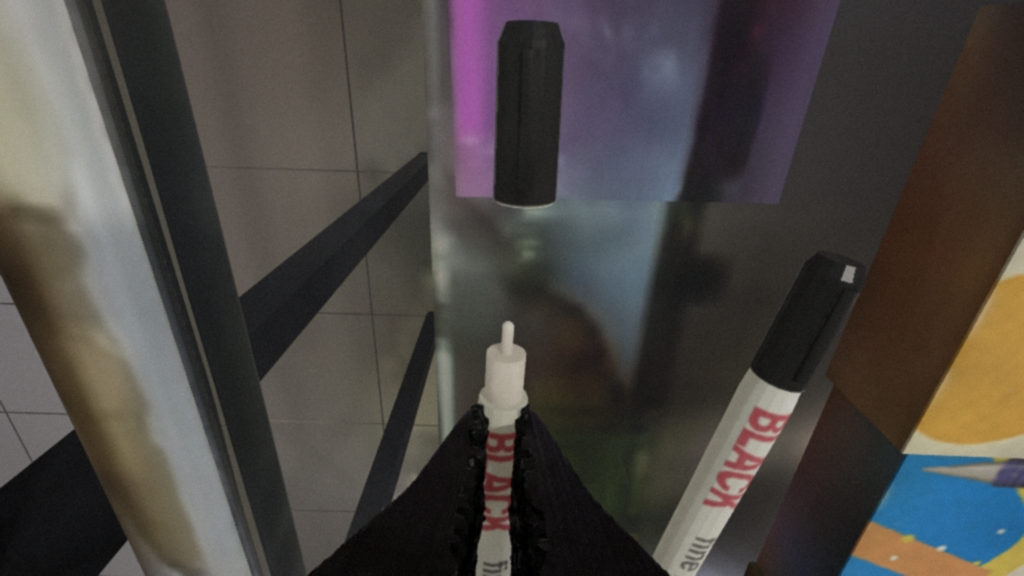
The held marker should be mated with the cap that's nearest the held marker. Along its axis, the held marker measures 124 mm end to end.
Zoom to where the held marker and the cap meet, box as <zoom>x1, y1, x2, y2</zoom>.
<zoom>300, 100, 680, 480</zoom>
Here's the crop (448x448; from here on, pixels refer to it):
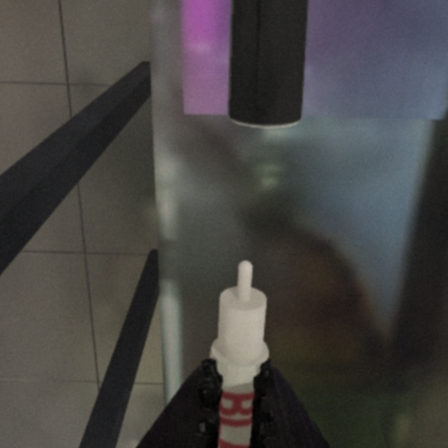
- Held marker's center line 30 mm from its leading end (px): x=235, y=412
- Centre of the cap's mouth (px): x=264, y=118
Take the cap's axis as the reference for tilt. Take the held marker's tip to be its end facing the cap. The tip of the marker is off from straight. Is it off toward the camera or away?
away
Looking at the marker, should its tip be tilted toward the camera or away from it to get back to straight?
toward
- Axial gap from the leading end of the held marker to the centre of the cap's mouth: 21.9 mm
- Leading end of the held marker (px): x=245, y=261
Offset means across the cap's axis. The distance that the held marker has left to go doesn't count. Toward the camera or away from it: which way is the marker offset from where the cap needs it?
Toward
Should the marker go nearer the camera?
No
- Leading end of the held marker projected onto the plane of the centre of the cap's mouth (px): x=250, y=121
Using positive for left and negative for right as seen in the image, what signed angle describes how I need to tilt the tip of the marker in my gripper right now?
1.8°
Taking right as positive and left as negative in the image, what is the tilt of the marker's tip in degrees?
1.8°
